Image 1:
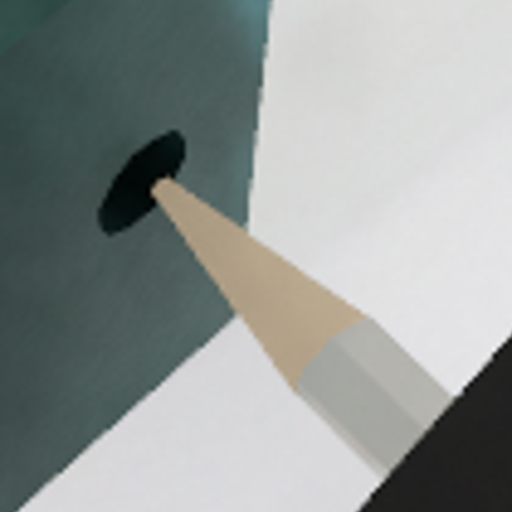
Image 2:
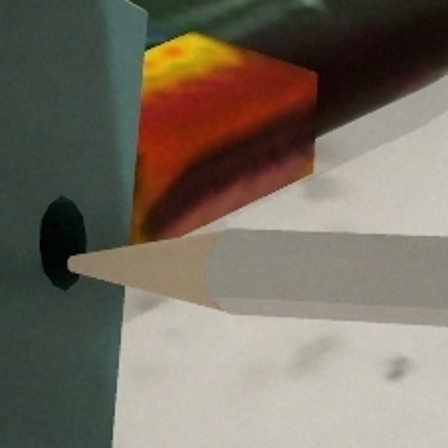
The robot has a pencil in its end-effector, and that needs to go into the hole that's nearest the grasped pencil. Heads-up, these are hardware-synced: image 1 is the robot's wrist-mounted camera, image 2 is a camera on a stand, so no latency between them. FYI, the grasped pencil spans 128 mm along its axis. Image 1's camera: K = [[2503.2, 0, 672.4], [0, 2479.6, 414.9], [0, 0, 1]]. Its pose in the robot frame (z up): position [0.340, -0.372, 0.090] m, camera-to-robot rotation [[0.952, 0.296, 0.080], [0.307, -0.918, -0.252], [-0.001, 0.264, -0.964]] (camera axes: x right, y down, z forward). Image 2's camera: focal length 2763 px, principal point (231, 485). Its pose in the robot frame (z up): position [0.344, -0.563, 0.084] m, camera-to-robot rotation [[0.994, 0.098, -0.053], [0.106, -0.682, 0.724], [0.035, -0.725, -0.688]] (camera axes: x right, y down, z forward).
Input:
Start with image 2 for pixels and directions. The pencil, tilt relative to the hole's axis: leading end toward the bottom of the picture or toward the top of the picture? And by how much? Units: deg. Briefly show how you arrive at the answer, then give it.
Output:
Leading end at (72, 263)
30 mm back along its center line: (420, 280)
If it were straight, that would be at (443, 263)
The difference has a component of 16.8 px toward the bottom of the picture
At about 14.48 px/mm, that's 16.8 / 14.48 = 1.2 mm
Its tail end leans asin(1.2 / 30) = 2° that way, so its leading end points toward the top of the picture
Final answer: 2 degrees up
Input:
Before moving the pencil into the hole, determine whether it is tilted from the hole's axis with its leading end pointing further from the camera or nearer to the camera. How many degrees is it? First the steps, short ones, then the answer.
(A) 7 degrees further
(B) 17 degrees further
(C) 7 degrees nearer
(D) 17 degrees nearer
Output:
If it were straight, the pencil would be seen about 60° from end-on
It's seen about 53° from end-on
Its tail end leans 60 - 53 = 7° nearer to the camera, so its leading end points further from the camera
Final answer: A
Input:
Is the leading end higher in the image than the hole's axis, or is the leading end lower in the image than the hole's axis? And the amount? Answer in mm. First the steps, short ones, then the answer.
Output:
Leading end at (72, 263), hole at (63, 243)
Gap along the axis ≈ 0.2 mm
Pushed straight in, it lands at (70, 263)
Its miss has a component of 20.6 px toward the bottom of the picture
Scale that way ≈ 13.46 px/mm
Offset = 20.6 / 13.46 = 1.5 mm
Final answer: 1.5 mm lower
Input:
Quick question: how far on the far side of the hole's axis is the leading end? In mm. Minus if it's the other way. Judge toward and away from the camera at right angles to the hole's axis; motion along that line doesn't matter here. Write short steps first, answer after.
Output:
Image 2: leading end at (72, 263), hole at (63, 243)
Image 1: leading end at (160, 185), hole at (142, 183)
Let g be the gap along the axis, d the offset away from image 2's camera, and s the offset downward in image 2
s ≈ 1.5 mm
In image 2 it looks 0.7 mm out along the axis: 0.86 g + 0.51 d = 0.7
In image 1 it looks -0.5 mm across the axis (down is positive): -0.95 d + 0.32 s = -0.5
Solving: g = 0.2 mm, d = 1.0 mm
Final answer: 1.0
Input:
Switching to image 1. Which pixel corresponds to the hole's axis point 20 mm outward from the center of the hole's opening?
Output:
(426, 398)
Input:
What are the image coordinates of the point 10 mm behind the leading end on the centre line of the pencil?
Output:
(284, 307)
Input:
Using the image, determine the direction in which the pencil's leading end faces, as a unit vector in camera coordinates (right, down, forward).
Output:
[-0.71, -0.68, 0.17]
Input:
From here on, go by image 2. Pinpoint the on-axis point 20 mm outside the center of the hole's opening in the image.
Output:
(305, 242)
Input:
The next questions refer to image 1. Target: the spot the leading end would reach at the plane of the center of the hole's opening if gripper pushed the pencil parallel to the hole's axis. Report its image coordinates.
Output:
(158, 183)
